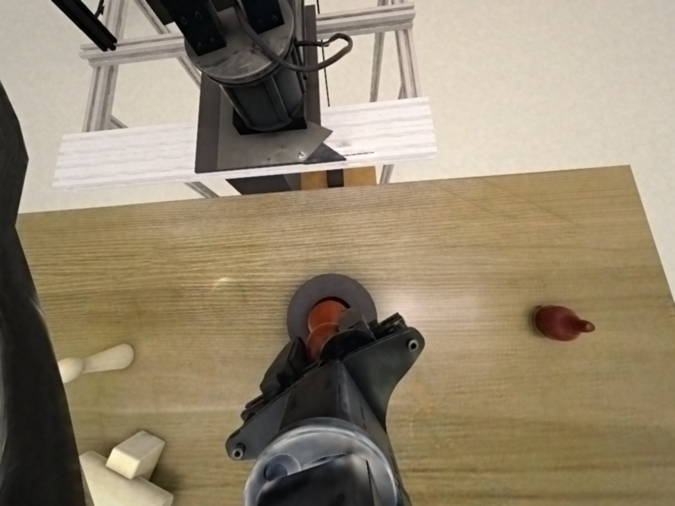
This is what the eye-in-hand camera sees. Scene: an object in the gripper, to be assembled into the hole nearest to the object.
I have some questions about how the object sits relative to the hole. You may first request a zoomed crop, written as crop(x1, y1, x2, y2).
crop(270, 270, 380, 380)
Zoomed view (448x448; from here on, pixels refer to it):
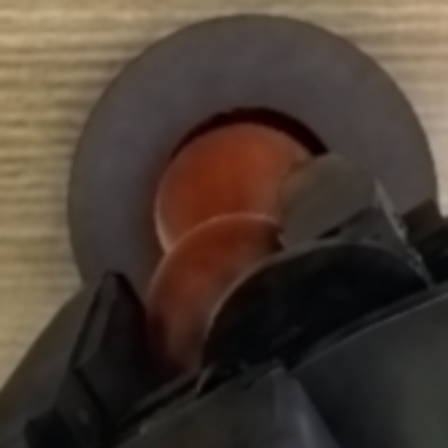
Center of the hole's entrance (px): (250, 199)
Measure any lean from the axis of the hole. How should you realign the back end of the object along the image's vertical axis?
Tilt it up
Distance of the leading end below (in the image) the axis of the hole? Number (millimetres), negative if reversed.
2
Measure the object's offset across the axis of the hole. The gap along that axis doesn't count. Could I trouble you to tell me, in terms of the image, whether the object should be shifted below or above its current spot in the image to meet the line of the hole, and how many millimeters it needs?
Above, 2 mm
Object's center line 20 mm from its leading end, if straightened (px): (234, 219)
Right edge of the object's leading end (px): (331, 207)
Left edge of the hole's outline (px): (159, 198)
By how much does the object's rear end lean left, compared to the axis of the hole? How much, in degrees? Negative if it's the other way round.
-6
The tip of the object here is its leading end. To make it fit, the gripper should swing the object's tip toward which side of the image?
Right
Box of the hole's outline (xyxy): [160, 106, 342, 294]
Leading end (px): (244, 209)
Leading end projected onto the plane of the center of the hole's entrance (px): (246, 207)
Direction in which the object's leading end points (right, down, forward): [-0.03, -0.01, 1.00]
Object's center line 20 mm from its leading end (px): (243, 239)
